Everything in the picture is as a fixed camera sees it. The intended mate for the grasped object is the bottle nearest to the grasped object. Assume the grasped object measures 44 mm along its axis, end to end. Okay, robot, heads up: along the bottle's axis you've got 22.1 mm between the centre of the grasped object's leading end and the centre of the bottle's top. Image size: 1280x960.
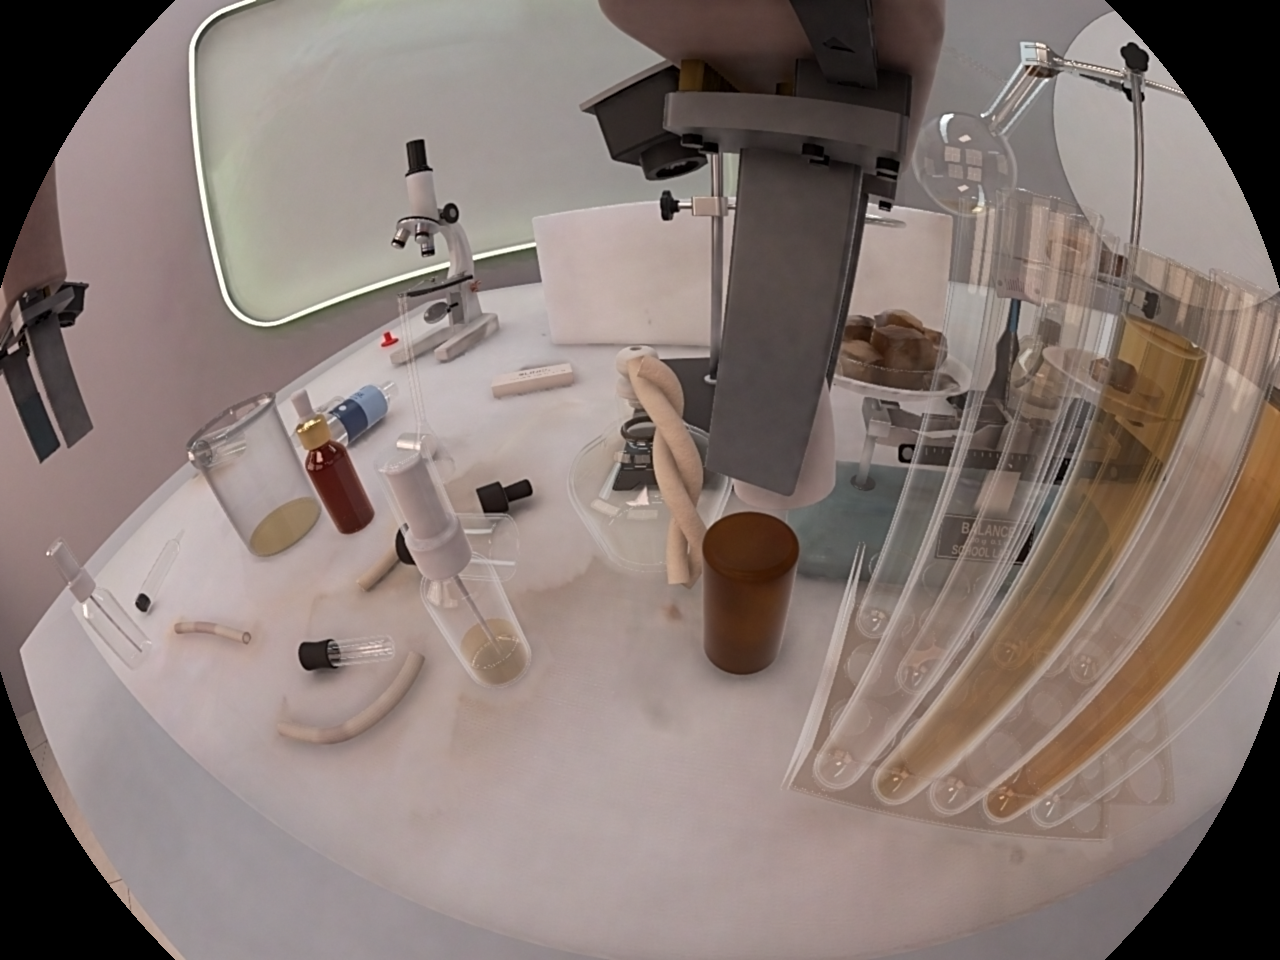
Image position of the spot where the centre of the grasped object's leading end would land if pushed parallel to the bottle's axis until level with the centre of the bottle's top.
(778, 540)
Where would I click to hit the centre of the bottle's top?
(751, 538)
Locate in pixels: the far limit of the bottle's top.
(755, 509)
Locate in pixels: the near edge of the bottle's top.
(746, 572)
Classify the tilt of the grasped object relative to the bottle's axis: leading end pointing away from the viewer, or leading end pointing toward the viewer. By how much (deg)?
6° toward
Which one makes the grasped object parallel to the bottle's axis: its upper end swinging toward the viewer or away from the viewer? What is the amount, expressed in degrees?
6° toward
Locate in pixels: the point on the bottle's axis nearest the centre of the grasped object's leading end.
(755, 481)
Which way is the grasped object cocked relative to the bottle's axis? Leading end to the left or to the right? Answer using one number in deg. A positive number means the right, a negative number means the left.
8
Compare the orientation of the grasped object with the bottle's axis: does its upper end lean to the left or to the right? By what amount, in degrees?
8° left
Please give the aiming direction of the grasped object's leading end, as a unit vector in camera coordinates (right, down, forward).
[0.21, 0.88, 0.44]
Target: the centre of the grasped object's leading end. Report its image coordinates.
(784, 483)
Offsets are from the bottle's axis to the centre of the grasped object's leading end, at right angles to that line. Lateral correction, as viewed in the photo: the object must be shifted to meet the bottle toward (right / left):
Left
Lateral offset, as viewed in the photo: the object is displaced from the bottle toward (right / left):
Right
